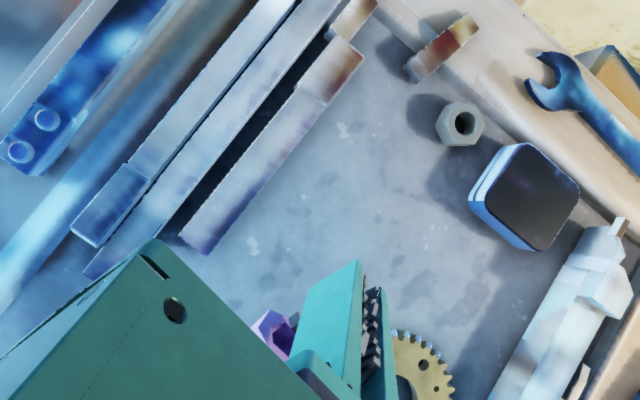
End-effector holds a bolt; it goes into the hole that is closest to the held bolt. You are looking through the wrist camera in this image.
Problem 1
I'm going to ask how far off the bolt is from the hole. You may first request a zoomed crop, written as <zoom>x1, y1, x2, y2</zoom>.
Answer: <zoom>250, 300, 350, 400</zoom>
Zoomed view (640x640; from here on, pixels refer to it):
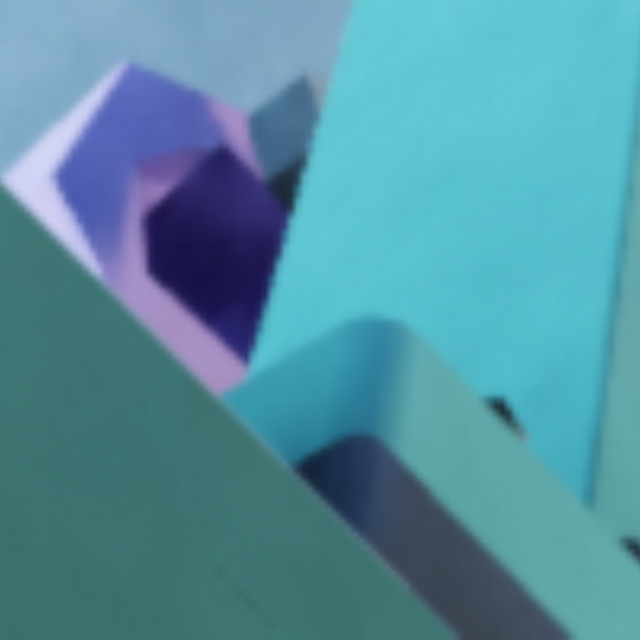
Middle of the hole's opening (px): (234, 250)
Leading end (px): (301, 185)
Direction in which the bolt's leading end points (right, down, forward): [-0.77, 0.62, 0.14]
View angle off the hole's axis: 55 degrees
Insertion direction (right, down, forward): [-0.65, 0.67, 0.36]
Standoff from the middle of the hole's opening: 5.0 mm
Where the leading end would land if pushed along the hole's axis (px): (252, 231)
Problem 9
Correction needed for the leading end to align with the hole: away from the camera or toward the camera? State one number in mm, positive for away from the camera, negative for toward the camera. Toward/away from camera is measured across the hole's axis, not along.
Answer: -2.8
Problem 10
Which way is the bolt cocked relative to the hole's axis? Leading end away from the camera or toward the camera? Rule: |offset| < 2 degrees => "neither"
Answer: Toward
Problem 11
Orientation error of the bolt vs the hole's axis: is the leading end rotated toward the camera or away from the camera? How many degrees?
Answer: Toward, 14 degrees
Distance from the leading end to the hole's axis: 2.8 mm
